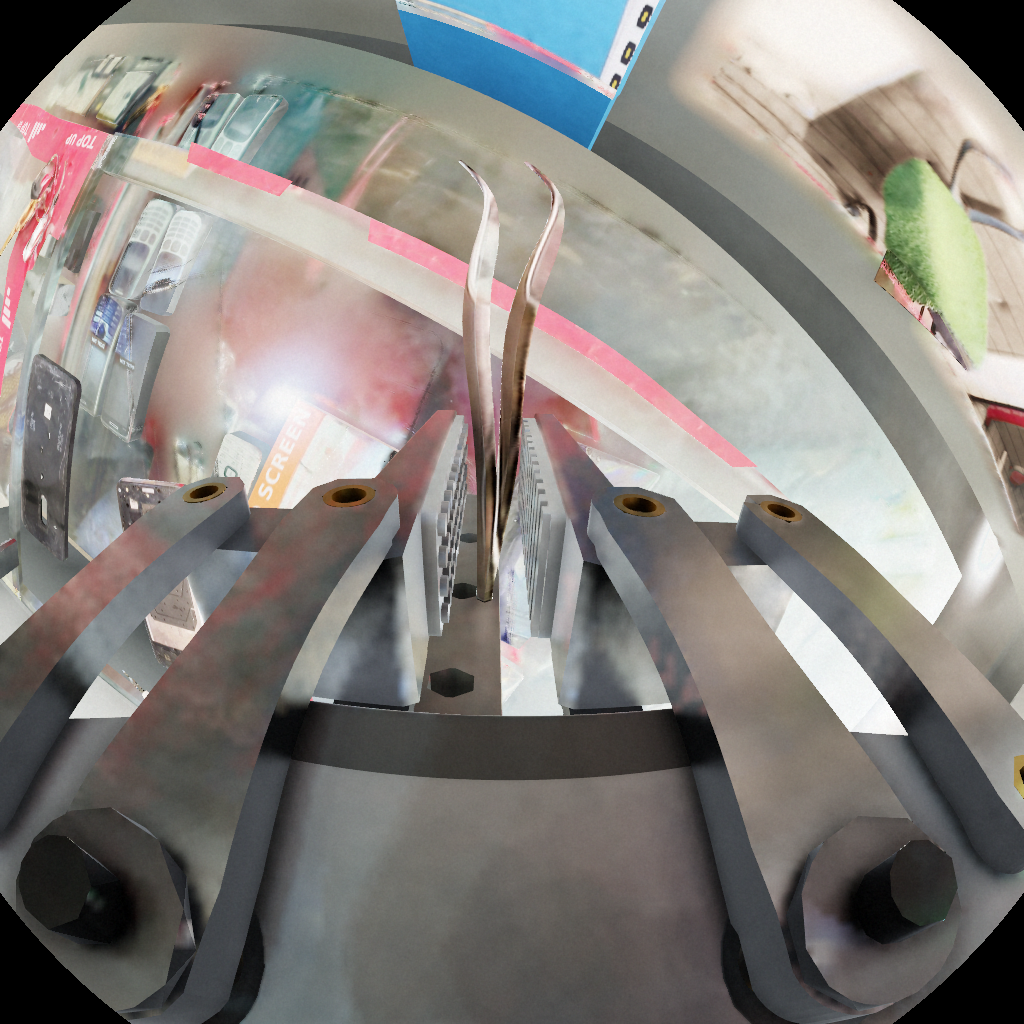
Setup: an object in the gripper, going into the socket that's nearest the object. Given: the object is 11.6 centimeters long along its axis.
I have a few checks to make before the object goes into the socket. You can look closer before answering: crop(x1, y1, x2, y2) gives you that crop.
crop(380, 460, 570, 650)
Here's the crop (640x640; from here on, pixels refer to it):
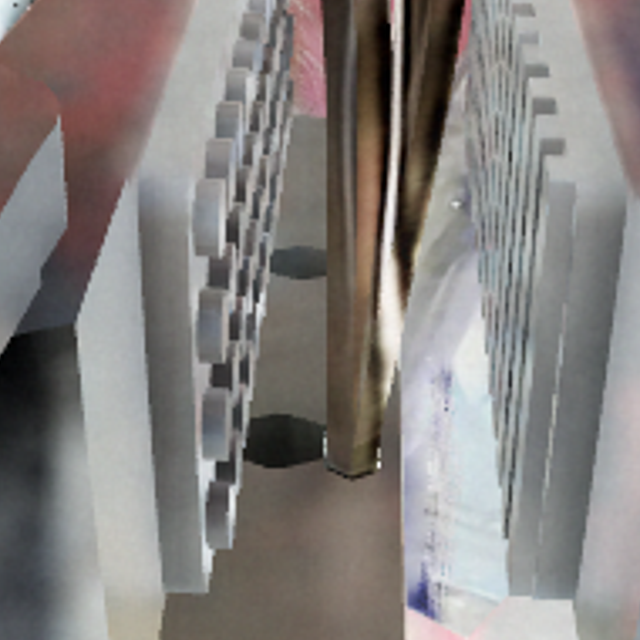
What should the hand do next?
Tilt the object's rear end 10 degrees away from the camera, pivoting on its leading end. Shift the object 7 mm left and 6 mm away from the camera. Then slide it straight in.
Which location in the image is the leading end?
(351, 462)
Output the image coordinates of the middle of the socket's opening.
(278, 440)
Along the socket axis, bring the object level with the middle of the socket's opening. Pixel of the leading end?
(350, 474)
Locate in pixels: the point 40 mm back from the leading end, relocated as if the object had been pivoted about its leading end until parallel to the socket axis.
(369, 18)
